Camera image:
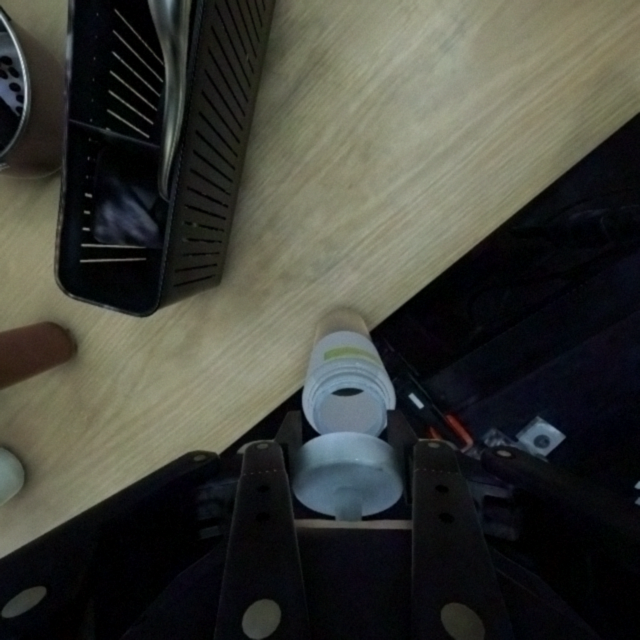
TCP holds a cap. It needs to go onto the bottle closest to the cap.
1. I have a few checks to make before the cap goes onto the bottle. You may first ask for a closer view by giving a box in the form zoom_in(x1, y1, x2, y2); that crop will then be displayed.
zoom_in(240, 340, 460, 560)
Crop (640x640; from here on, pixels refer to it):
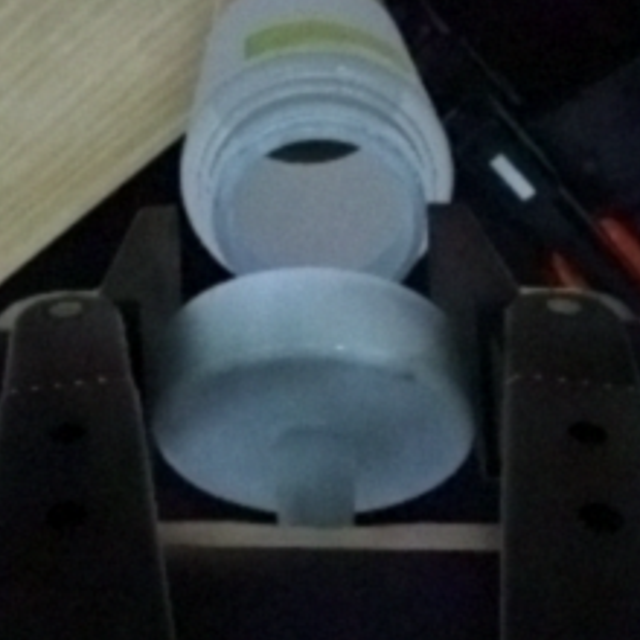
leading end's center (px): (309, 359)
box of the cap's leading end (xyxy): [159, 265, 461, 436]
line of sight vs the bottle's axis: 32°
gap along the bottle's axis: 2.51 cm
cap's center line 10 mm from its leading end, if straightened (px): (312, 418)
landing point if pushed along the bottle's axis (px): (302, 249)
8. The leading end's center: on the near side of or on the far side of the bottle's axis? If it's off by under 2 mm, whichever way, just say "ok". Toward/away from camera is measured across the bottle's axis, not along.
far side
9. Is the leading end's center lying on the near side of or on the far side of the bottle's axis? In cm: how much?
far side, 0.43 cm
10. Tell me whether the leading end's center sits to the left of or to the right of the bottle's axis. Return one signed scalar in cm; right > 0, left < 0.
-0.32
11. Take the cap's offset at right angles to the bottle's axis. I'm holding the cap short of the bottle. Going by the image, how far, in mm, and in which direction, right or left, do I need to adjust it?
3.2 mm, right
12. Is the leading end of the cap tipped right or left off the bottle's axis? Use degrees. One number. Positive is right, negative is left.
2
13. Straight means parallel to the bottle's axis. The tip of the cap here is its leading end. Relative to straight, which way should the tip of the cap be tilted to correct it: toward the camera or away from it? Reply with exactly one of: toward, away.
away
